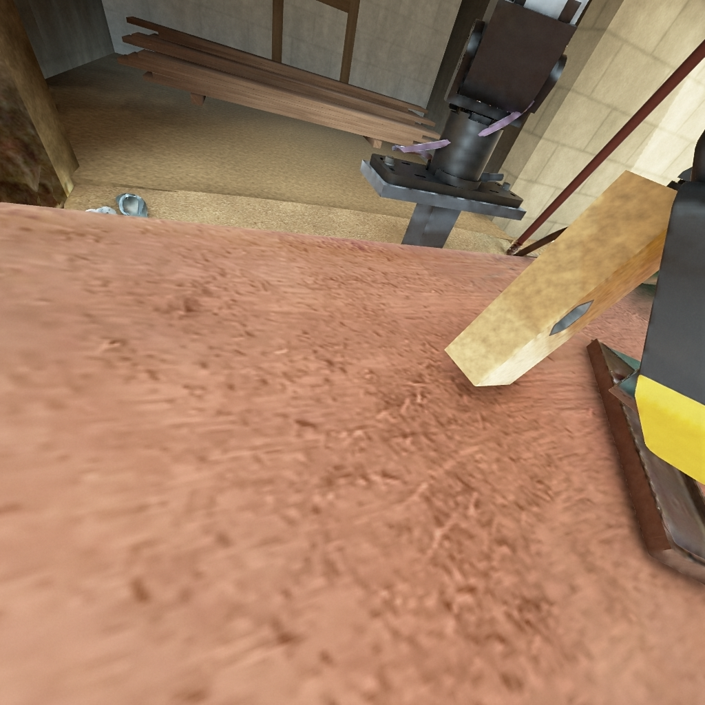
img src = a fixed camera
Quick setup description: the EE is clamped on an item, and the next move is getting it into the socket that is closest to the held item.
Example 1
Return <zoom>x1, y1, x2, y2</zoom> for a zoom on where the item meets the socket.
<zoom>470, 270, 680, 480</zoom>
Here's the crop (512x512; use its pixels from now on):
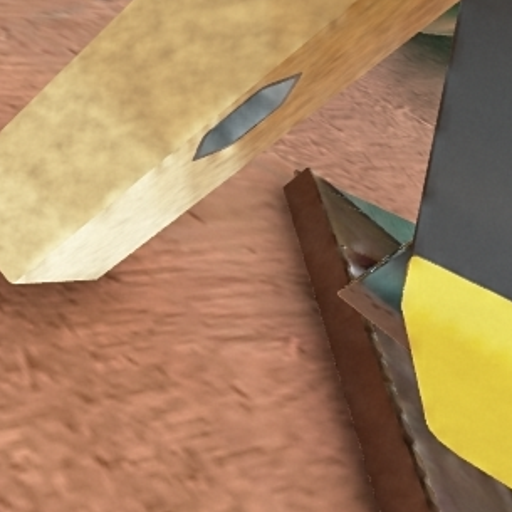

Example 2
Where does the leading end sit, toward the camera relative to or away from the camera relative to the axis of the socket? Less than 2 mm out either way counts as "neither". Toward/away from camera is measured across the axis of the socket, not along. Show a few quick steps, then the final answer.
Leading end at [381, 261], socket at [244, 119]
Gap along the axis ≈ 26.0 mm
Pushed straight in, it lands at [212, 123]
Its miss has a component of 17.2 px toward the camera
Scale that way ≈ 1.7 px/mm
Offset = 17.2 / 1.7 = 10.1 mm
Answer: toward

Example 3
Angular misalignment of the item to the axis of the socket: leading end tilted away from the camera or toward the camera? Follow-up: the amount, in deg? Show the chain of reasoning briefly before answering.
If it were straight, the item would be seen about 88° from end-on
It's seen about 92° from end-on
Its tail end leans 92 - 88 = 4° away from the camera, so its leading end points toward the camera
Answer: 4° toward

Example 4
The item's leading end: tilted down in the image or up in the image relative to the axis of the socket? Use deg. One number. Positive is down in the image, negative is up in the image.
3

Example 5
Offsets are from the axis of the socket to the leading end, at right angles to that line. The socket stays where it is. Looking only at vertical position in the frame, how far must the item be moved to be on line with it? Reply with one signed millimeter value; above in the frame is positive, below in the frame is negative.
+3.0 mm

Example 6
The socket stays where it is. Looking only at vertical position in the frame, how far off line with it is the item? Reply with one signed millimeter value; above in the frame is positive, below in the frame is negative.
-3.0 mm
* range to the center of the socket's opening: 13.5 cm
